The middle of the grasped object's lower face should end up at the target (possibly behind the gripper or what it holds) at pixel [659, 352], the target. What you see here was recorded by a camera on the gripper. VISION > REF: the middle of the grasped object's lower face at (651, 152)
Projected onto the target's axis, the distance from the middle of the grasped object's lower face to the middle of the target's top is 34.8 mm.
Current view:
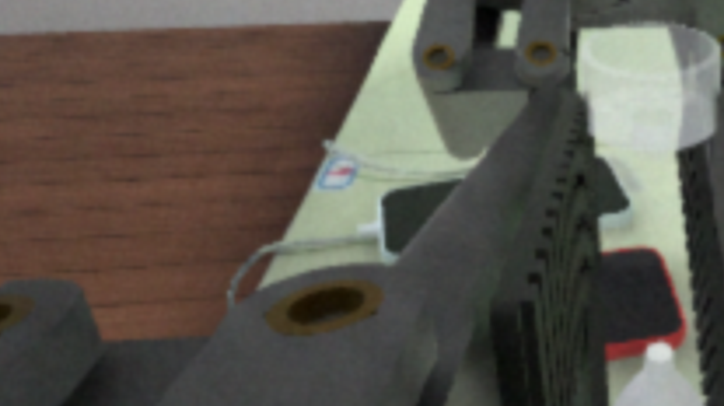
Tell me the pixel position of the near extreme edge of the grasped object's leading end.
(651, 161)
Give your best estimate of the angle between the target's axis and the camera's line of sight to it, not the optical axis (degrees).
44°
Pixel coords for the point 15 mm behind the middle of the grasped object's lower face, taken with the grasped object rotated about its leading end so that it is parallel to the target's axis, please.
(651, 59)
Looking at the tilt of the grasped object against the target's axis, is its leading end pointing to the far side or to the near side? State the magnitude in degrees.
far side, 1°
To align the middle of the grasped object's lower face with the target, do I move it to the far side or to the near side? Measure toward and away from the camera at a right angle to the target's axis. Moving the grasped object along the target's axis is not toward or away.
near side
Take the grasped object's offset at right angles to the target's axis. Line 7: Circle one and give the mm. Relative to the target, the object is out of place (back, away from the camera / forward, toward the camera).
Back, away from the camera, 7.0 mm
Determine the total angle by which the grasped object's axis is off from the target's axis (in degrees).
1°
